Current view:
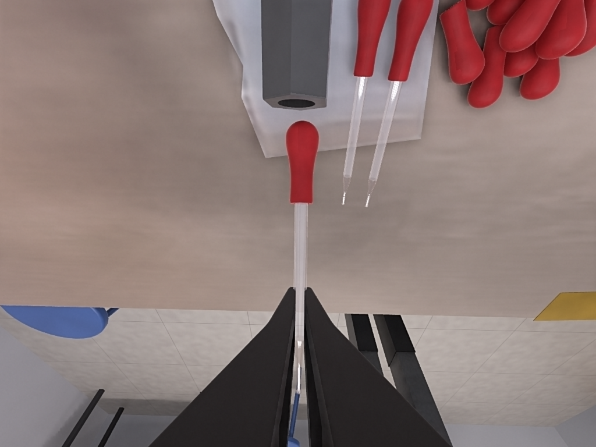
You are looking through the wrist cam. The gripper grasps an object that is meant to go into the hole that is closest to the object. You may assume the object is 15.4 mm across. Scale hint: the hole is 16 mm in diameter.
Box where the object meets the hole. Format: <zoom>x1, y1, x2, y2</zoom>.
<zoom>200, 60, 380, 240</zoom>
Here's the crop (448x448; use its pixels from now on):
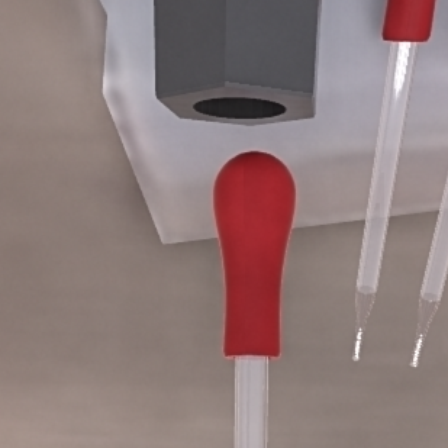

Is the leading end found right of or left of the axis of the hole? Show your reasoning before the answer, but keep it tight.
Leading end at [255, 155], hole at [239, 109]
Gap along the axis ≈ 6.5 mm
Pushed straight in, it lands at [256, 117]
Its miss has a component of 16.5 px right
Scale that way ≈ 5.65 px/mm
Offset = 16.5 / 5.65 = 2.9 mm
=> right

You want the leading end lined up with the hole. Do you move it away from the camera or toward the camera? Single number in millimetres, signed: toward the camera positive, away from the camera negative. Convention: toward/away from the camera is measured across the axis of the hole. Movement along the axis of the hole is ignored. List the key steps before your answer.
Leading end at [255, 155], hole at [239, 109]
Gap along the axis ≈ 6.5 mm
Pushed straight in, it lands at [256, 117]
Its miss has a component of 7.6 px away from the camera
Scale that way ≈ 1.25 px/mm
Offset = 7.6 / 1.25 = 6.1 mm
=> 6.1

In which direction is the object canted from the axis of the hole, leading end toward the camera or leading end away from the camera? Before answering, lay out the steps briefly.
If it were straight, the object would be seen about 82° from end-on
It's seen about 64° from end-on
Its back end leans 82 - 64 = 18° toward the camera, so its leading end points away from the camera
=> away

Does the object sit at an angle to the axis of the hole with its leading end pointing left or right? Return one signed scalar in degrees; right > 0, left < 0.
-1

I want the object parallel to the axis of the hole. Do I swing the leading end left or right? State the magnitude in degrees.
1° right
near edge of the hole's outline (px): [239, 97]
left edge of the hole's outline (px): [192, 107]
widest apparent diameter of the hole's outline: 94 px
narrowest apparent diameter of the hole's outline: 22 px
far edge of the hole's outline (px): [240, 119]
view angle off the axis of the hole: 78°
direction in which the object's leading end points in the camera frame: [0.02, -1.00, 0.02]
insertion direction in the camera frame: [0.03, -0.96, -0.28]
